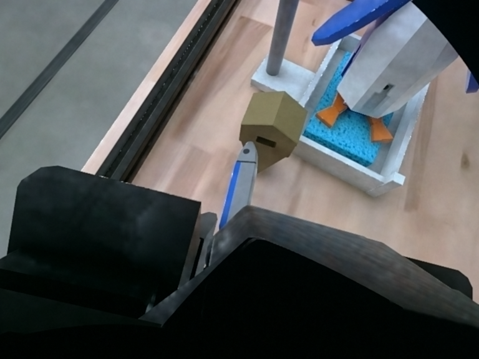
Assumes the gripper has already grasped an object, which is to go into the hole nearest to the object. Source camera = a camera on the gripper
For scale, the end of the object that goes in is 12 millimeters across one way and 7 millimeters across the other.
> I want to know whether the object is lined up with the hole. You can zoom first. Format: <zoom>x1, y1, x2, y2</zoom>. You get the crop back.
<zoom>190, 70, 320, 200</zoom>
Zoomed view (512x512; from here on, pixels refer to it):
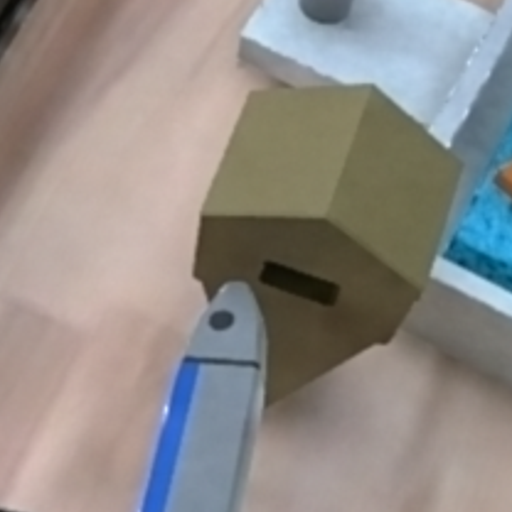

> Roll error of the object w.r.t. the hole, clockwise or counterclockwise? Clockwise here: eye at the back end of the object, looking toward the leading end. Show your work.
Across its leading end, its midline runs from [226, 293] to [254, 294]
Matched to the hole, that would run from [226, 290] to [254, 297]
So it's rolled about 17° counterclockwise
Answer: Counterclockwise

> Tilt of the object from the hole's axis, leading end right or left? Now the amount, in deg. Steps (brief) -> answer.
Leading end at [240, 294]
30 mm back along its center line: [202, 462]
If it were straight, that would be at [173, 469]
The difference has a component of 25.1 px right
At about 7.13 px/mm, that's 25.1 / 7.13 = 3.5 mm
Its back end leans asin(3.5 / 30) = 7° that way, so its leading end points left
Answer: Left, 7 degrees

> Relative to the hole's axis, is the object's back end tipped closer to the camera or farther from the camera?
Closer

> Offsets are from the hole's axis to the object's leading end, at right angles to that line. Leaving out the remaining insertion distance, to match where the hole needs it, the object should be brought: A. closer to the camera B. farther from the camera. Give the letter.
B

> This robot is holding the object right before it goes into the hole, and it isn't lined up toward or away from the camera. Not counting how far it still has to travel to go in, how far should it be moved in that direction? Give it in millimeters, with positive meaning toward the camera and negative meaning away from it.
-1.5 mm

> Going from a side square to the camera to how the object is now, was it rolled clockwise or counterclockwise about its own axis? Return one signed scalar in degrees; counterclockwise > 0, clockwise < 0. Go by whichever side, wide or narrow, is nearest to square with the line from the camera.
15

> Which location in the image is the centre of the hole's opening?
[299, 284]

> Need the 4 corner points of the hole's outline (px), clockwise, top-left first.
[264, 258], [343, 286], [332, 308], [257, 281]

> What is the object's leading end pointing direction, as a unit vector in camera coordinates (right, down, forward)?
[0.20, -0.85, 0.50]

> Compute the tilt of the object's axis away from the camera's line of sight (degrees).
51 degrees

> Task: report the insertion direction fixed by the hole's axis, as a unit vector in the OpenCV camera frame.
[0.33, -0.89, 0.31]

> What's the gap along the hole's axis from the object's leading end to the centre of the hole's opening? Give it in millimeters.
5.9 mm

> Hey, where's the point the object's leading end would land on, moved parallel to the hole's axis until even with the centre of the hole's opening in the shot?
[252, 262]
